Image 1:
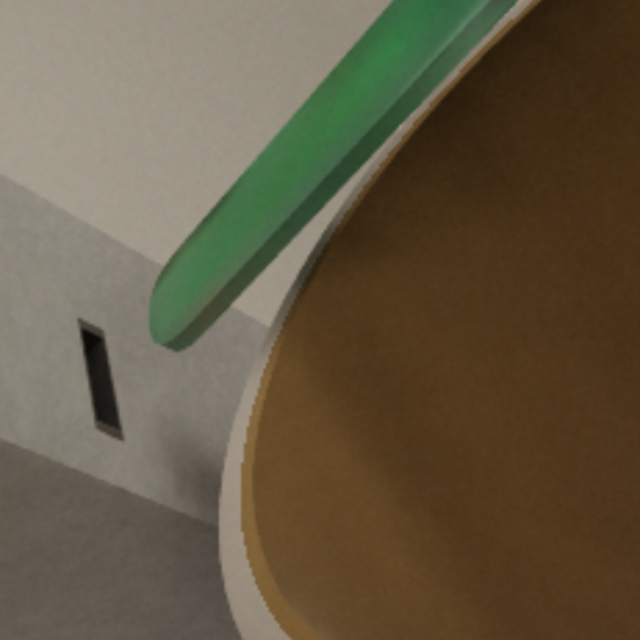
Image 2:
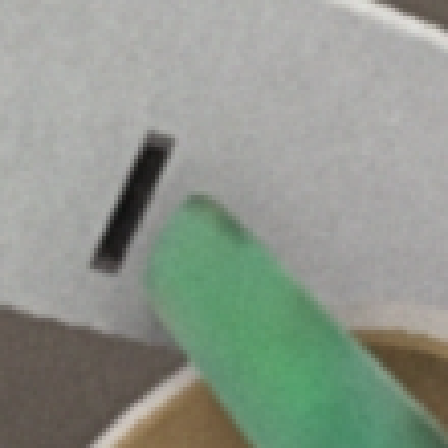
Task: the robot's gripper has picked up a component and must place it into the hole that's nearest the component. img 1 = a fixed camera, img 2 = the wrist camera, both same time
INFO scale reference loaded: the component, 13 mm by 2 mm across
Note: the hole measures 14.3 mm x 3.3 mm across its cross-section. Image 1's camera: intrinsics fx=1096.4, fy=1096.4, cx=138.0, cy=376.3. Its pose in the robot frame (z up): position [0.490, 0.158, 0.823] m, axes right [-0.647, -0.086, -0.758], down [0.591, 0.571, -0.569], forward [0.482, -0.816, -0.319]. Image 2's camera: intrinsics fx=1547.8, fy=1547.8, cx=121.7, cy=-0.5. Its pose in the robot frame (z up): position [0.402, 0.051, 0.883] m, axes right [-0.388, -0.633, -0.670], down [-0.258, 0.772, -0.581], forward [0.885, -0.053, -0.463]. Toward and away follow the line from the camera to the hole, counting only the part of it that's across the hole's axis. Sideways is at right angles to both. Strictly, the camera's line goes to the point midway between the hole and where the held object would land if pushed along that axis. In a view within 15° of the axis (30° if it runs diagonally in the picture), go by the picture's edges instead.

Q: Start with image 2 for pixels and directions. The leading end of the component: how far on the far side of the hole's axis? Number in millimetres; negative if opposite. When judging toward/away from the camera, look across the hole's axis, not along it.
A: 0.3
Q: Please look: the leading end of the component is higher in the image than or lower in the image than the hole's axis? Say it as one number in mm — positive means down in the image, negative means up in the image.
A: -0.4
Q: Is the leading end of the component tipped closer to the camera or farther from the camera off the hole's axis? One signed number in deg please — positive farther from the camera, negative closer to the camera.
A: 5.1
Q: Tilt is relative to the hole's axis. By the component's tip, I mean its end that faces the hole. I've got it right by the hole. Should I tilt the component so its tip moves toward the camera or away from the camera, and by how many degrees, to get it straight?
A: Tip toward the camera, 5.1°
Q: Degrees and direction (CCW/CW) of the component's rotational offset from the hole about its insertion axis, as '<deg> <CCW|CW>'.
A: 6.8 CW
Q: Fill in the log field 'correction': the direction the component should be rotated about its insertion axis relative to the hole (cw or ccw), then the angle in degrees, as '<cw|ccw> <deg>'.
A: ccw 6.8
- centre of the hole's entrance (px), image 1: [99, 377]
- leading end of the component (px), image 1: [156, 326]
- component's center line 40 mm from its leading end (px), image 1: [419, 36]
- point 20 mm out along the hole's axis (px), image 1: [222, 261]
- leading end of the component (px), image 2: [169, 234]
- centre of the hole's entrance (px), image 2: [132, 203]
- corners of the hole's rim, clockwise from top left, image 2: [145, 142], [169, 150], [119, 262], [95, 256]
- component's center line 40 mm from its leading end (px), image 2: [319, 412]
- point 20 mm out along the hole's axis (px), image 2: [208, 276]
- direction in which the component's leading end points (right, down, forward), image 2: [-0.29, -0.24, 0.93]
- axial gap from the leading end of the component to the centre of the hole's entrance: 9.2 mm
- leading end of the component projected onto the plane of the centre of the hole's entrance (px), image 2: [136, 202]
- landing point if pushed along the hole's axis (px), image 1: [102, 377]
